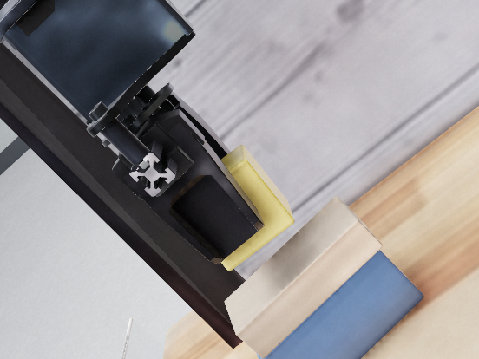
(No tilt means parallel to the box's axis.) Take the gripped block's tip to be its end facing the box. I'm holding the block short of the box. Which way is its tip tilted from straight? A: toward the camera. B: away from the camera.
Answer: A

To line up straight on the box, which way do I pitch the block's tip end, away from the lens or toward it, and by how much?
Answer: Away from the lens, 6°

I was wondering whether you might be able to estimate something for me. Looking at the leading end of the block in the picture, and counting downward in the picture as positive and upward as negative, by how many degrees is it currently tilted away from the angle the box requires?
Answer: +7°
